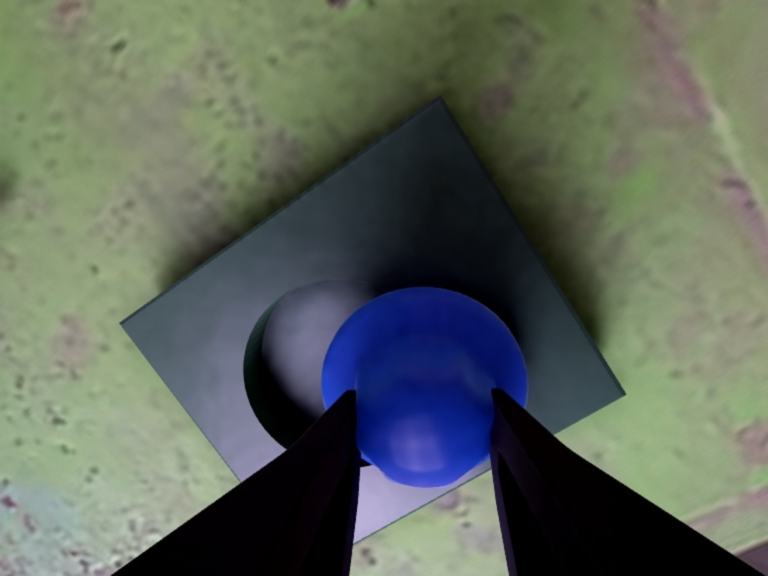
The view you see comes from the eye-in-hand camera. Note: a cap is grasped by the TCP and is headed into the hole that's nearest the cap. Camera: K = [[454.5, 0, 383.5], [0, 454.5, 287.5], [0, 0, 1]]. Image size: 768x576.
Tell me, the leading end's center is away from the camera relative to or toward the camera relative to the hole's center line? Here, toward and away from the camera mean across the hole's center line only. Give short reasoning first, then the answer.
Leading end at (422, 384), hole at (341, 376)
Gap along the axis ≈ 8.4 mm
Pushed straight in, it lands at (422, 373)
Its miss has a component of 19.1 px toward the camera
Scale that way ≈ 3.18 px/mm
Offset = 19.1 / 3.18 = 6.0 mm
Answer: Toward
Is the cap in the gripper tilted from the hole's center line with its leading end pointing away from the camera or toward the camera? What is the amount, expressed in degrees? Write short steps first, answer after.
If it were straight, the cap would be seen about 22° from end-on
It's seen about 27° from end-on
Its rear end leans 27 - 22 = 5° away from the camera, so its leading end points toward the camera
Answer: Toward, 5°
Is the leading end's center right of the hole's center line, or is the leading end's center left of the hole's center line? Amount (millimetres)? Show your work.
Leading end at (422, 384), hole at (341, 376)
Gap along the axis ≈ 8.4 mm
Pushed straight in, it lands at (422, 373)
Its miss has a component of 79.0 px right
Scale that way ≈ 3.36 px/mm
Offset = 79.0 / 3.36 = 23.5 mm
Answer: Right, 23.5 mm
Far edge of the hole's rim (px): (325, 466)
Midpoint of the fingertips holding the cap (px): (423, 408)
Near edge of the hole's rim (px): (357, 280)
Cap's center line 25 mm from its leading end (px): (423, 435)
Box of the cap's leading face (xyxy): [323, 287, 525, 471]
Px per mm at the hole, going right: 3.3
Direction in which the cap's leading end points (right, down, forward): [0.08, -0.25, 0.96]
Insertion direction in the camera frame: [0.06, -0.18, 0.98]
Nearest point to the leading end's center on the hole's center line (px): (336, 387)
